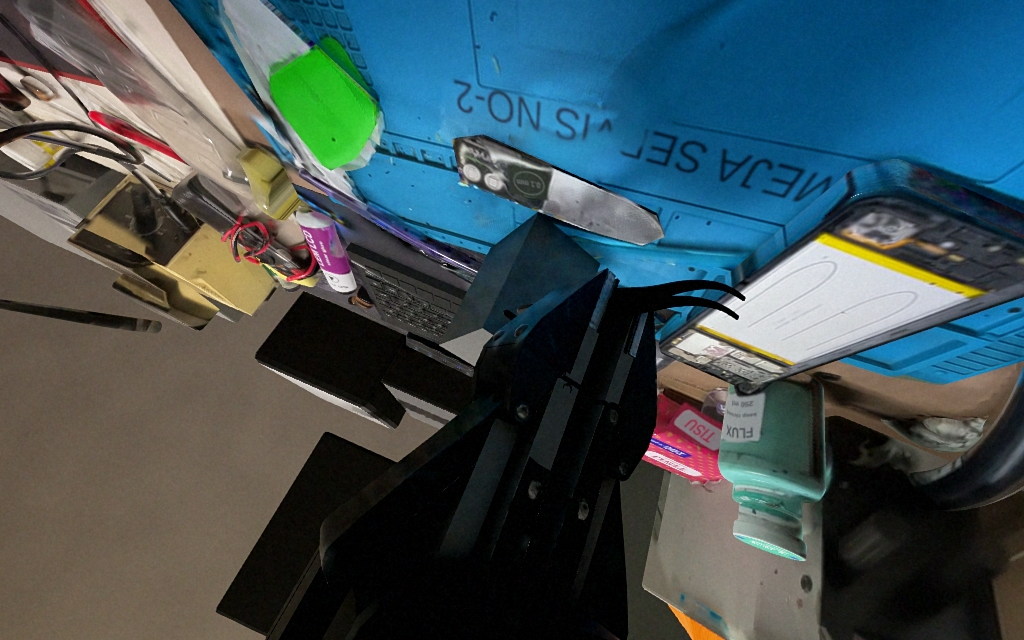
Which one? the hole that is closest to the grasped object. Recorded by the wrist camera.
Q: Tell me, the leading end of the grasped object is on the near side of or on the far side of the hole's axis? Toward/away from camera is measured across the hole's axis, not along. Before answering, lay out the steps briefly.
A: Leading end at (521, 313), hole at (512, 317)
Gap along the axis ≈ 10.7 mm
Pushed straight in, it lands at (510, 317)
Its miss has a component of 2.7 px to the near side
Scale that way ≈ 1.58 px/mm
Offset = 2.7 / 1.58 = 1.7 mm
Answer: near side

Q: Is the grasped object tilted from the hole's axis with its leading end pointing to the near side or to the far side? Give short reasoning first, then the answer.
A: Leading end at (521, 313)
50 mm back along its center line: (583, 306)
If it were straight, that would be at (591, 286)
The difference has a component of 13.6 px to the near side
At about 1.88 px/mm, that's 13.6 / 1.88 = 7.2 mm
Its rear end leans asin(7.2 / 50) = 8° that way, so its leading end points to the far side
Answer: far side

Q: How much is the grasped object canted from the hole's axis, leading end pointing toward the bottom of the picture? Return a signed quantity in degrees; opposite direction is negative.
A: -7

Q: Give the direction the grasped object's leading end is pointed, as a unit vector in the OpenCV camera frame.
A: [-0.44, 0.03, 0.90]

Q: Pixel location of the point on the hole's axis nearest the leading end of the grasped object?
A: (523, 312)
